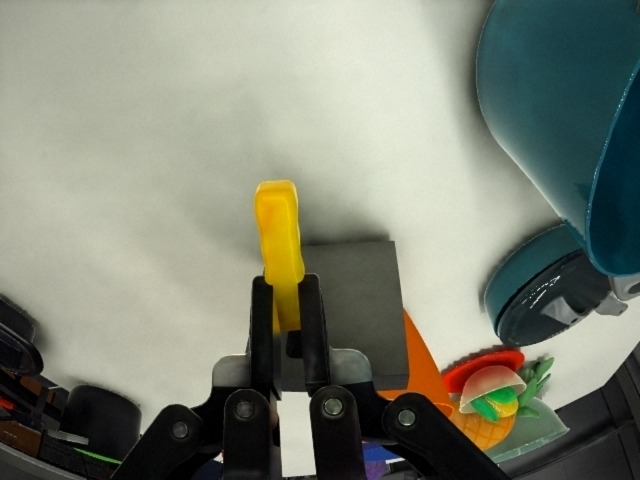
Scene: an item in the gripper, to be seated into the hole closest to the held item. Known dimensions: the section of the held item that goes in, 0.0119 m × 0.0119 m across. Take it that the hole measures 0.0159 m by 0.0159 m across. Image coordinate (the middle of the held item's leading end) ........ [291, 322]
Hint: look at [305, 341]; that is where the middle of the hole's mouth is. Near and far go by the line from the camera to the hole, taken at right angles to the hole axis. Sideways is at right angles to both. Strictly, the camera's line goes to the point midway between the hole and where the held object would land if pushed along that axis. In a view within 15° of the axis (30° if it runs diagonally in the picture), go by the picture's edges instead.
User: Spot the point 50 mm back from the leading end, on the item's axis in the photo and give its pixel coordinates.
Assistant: [276, 195]

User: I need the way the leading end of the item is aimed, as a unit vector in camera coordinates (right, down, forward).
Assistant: [0.04, 0.87, 0.50]

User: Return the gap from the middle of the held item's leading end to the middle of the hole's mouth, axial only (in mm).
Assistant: 19.9 mm

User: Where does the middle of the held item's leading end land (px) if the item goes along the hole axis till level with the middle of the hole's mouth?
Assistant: [301, 348]

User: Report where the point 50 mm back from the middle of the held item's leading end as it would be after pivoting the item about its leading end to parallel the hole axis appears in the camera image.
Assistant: [251, 217]

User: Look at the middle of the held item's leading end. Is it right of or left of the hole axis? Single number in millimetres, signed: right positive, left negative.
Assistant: -2.2

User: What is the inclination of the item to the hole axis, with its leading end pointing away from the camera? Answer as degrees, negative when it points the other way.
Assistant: -10.0

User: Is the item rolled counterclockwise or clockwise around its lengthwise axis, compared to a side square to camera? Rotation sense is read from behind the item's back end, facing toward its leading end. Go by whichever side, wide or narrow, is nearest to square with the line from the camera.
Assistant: Clockwise

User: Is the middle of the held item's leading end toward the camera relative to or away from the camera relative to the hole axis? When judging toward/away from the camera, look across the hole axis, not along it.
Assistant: Toward

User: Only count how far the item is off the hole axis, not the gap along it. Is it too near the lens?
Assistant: Yes

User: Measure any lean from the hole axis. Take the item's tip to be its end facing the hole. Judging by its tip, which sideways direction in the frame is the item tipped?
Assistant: Left

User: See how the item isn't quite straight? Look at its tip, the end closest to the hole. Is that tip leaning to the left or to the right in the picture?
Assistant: Left

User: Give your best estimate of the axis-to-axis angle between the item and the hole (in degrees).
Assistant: 14.0°
